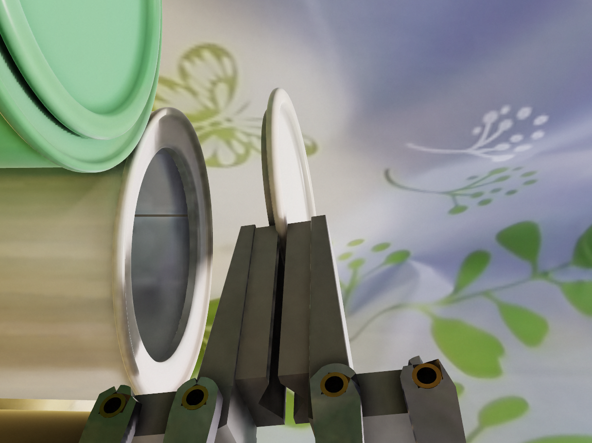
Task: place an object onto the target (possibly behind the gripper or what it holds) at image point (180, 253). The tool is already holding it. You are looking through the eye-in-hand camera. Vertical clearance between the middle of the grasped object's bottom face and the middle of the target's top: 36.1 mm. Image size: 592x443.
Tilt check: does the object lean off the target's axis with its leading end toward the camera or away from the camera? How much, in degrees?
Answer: 4 deg away
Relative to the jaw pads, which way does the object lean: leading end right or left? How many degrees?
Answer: 90 deg left
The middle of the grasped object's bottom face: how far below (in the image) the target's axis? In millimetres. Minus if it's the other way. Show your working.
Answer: Leading end at (285, 203), target at (180, 253)
Gap along the axis ≈ 36.1 mm
Pushed straight on, it lands at (193, 203)
Its miss has a component of 49.9 px up in the image
Scale that way ≈ 2.66 px/mm
Offset = 49.9 / 2.66 = 18.8 mm
=> -18.8
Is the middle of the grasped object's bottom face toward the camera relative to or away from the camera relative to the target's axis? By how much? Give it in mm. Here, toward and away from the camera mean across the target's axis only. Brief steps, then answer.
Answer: Leading end at (285, 203), target at (180, 253)
Gap along the axis ≈ 36.1 mm
Pushed straight on, it lands at (193, 203)
Its miss has a component of 13.1 px away from the camera
Scale that way ≈ 0.75 px/mm
Offset = 13.1 / 0.75 = 17.5 mm
=> 17.5 mm away
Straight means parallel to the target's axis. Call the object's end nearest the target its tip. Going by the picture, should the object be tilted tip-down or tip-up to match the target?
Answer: tip-up
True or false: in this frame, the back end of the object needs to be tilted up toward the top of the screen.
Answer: False
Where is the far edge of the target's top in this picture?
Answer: (213, 247)
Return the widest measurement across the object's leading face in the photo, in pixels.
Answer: 192
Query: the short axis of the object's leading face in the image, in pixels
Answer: 33
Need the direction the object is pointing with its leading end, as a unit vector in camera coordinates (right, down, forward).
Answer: [-0.98, 0.14, 0.14]
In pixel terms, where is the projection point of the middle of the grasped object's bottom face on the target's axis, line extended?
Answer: (280, 253)
